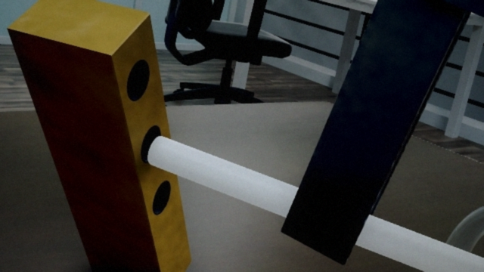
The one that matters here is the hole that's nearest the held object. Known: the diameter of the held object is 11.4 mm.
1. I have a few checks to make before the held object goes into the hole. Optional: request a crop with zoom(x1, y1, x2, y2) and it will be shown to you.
zoom(130, 50, 290, 210)
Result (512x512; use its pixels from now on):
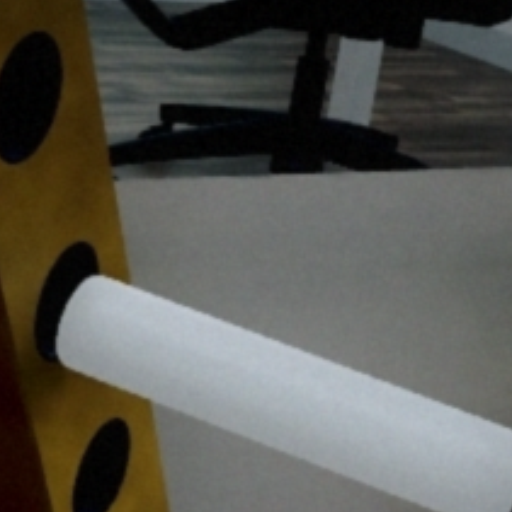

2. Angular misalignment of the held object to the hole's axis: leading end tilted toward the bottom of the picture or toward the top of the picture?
Up

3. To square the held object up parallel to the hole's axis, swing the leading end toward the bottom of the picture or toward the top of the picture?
Down

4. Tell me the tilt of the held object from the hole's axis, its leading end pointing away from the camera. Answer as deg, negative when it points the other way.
-1
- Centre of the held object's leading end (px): [79, 319]
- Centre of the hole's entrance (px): [67, 301]
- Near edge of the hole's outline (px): [42, 293]
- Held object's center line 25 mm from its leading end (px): [270, 392]
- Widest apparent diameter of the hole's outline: 114 px
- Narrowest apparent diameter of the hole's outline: 50 px
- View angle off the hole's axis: 64°
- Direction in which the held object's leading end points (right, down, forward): [-0.90, -0.32, 0.30]
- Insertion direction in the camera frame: [-0.91, -0.26, 0.32]
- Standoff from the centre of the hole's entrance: 1.9 mm
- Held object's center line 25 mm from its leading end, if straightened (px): [272, 378]
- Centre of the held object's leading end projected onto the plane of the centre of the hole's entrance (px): [65, 314]
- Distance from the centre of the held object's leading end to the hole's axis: 1.6 mm
